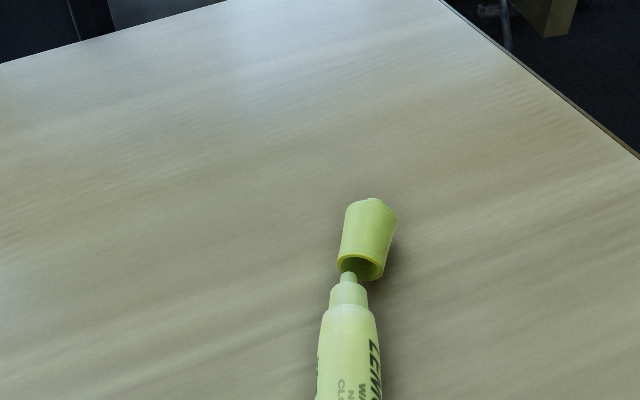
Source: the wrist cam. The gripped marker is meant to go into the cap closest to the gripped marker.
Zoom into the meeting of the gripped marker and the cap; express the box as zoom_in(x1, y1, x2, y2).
zoom_in(280, 250, 400, 370)
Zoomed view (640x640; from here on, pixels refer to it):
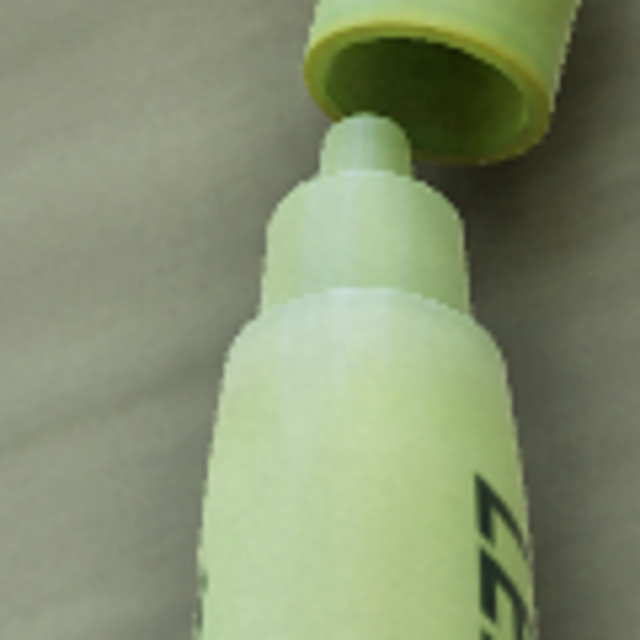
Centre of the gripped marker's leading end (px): (365, 117)
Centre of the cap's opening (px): (425, 97)
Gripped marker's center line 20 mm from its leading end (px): (365, 384)
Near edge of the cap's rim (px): (438, 42)
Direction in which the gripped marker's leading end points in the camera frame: [0.05, -0.64, 0.76]
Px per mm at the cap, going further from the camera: 8.5
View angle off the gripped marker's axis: 49°
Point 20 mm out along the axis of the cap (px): (359, 389)

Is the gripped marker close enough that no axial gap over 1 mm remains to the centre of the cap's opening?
Yes
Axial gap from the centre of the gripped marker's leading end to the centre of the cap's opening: 0.7 mm
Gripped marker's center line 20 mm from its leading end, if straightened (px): (295, 407)
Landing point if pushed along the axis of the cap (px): (368, 108)

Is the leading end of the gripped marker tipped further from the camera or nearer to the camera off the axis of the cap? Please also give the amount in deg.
Further, 11°

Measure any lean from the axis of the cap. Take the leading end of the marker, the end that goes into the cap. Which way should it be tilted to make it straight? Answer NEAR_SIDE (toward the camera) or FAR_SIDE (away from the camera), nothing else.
NEAR_SIDE

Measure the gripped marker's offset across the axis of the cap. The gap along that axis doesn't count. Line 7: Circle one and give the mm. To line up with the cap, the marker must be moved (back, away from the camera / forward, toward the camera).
Forward, toward the camera, 3.0 mm

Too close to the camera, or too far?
Too far.

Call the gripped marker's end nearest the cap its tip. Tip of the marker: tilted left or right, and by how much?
Left by 10°

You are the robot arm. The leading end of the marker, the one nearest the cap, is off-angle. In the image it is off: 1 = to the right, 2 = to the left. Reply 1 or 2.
2
